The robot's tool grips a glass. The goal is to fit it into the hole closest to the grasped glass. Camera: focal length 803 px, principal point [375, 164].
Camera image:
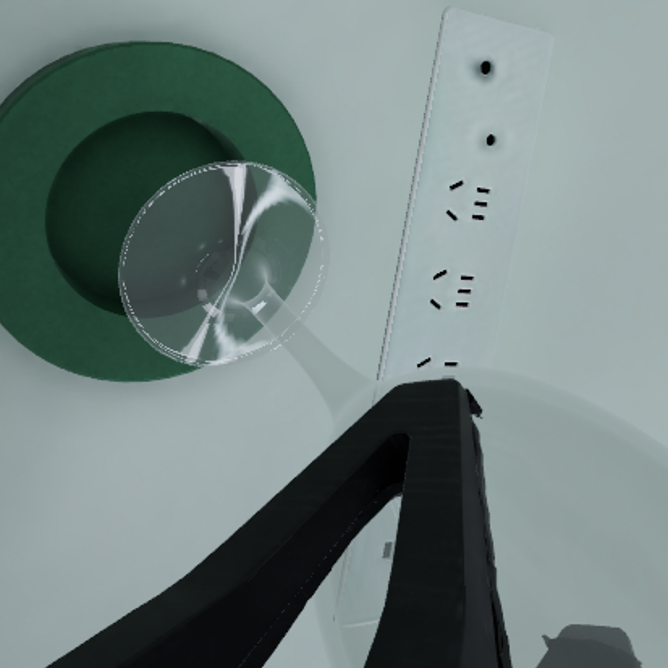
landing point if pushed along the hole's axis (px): [197, 239]
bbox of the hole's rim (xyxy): [45, 111, 257, 318]
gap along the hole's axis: 37.0 mm
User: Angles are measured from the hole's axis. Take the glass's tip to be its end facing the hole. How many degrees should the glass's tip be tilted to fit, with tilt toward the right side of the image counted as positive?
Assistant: -2°
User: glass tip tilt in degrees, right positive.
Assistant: 2
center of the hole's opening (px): [158, 216]
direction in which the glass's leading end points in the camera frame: [-0.43, -0.19, 0.89]
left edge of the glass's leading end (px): [117, 277]
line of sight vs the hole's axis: 17°
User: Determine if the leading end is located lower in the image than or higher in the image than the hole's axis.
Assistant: lower
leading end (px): [228, 264]
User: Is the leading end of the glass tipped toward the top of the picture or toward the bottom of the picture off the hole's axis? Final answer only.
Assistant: up
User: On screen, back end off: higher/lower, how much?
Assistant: Lower, 3°
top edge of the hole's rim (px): [153, 111]
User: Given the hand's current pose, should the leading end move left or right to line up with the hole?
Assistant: left
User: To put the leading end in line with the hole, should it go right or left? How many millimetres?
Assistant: 13.6 mm left
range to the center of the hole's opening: 29.2 cm
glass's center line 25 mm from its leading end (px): [251, 290]
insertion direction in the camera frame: [-0.46, -0.14, 0.88]
